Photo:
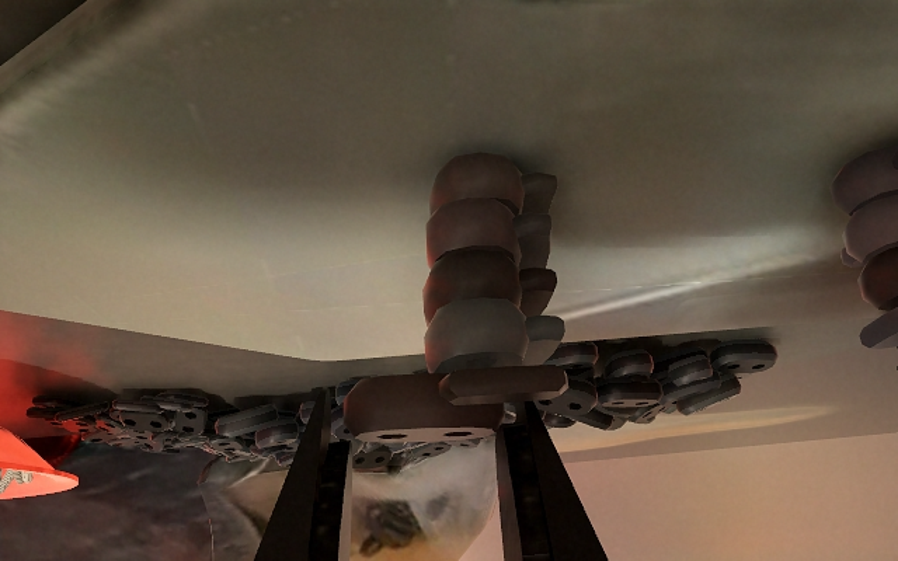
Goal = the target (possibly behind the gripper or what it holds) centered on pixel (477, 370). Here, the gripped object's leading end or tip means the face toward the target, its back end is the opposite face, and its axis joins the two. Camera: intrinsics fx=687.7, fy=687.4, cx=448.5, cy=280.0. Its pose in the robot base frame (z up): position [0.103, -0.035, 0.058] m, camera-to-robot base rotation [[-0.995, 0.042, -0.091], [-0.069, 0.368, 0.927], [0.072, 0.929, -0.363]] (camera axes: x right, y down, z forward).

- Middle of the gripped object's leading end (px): (423, 383)
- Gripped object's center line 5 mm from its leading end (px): (425, 419)
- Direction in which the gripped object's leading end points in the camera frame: [-0.05, -0.93, 0.36]

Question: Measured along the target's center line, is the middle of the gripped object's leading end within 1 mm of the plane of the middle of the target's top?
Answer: Yes
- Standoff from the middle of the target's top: 1 mm
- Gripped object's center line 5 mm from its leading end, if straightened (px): (425, 419)
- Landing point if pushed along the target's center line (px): (423, 379)
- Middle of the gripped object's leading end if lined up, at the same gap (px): (477, 375)

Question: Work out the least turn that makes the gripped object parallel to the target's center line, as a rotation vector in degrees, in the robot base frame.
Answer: [0, -1, 0]

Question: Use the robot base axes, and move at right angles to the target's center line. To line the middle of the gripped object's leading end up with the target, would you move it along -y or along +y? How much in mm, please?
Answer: -y, 3 mm

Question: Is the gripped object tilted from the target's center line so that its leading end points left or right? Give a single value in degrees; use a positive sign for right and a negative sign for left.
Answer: +1

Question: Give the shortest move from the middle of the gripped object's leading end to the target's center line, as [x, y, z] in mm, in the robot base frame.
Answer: [-7.3, -3.1, 0.0]

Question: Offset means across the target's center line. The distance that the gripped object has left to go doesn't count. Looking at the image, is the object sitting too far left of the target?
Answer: Yes

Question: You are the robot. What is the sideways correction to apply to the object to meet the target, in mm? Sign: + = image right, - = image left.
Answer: +8 mm

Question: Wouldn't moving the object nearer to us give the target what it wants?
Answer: Yes

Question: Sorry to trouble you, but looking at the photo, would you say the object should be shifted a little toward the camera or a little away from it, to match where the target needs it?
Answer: toward
